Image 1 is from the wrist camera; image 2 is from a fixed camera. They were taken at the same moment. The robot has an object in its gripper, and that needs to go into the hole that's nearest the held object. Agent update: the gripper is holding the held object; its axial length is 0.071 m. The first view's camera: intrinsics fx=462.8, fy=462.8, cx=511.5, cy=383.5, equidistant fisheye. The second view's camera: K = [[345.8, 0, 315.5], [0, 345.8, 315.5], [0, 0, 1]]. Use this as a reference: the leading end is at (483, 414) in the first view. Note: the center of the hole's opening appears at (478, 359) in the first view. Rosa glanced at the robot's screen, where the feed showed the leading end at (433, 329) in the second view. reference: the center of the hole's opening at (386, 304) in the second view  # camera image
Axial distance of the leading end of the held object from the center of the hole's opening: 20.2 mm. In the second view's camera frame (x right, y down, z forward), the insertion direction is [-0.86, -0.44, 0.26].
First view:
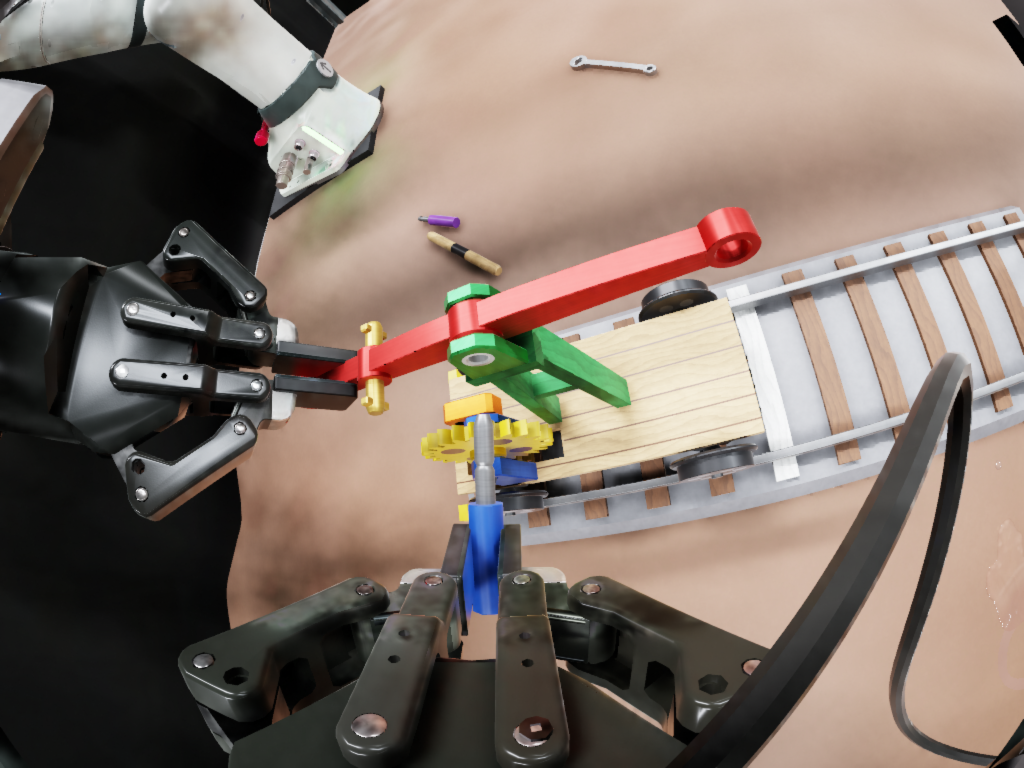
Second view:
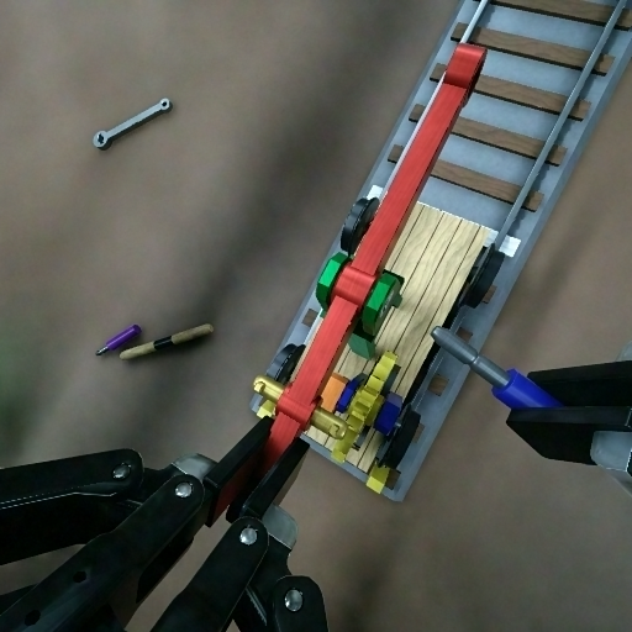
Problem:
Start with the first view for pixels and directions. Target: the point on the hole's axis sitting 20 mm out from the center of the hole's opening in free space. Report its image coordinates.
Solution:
(483, 412)
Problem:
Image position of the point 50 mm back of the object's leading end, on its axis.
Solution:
(487, 554)
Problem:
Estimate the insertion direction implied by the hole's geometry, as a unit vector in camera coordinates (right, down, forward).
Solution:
[-0.11, -0.94, 0.33]
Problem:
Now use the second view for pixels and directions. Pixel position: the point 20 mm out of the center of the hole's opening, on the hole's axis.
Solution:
(435, 326)
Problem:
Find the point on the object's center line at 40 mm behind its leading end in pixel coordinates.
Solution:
(523, 396)
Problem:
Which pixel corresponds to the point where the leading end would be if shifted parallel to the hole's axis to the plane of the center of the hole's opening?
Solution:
(385, 307)
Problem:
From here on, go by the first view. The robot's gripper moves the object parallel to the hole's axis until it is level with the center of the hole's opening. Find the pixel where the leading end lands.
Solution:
(477, 361)
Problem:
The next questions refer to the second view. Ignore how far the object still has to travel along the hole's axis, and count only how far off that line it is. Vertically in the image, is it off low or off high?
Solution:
Low
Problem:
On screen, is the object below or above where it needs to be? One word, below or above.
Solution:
below
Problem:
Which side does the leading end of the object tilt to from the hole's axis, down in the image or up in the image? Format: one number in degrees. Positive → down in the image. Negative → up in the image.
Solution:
-11
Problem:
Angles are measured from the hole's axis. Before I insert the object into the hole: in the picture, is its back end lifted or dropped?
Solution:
Dropped
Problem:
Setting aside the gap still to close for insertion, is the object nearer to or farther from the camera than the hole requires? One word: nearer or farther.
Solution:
farther
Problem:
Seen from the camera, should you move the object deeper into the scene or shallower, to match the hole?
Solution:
Shallower
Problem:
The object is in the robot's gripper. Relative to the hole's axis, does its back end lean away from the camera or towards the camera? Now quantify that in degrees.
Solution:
away, 8 degrees
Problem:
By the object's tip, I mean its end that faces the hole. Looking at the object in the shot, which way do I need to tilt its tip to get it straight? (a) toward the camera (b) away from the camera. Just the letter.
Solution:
b
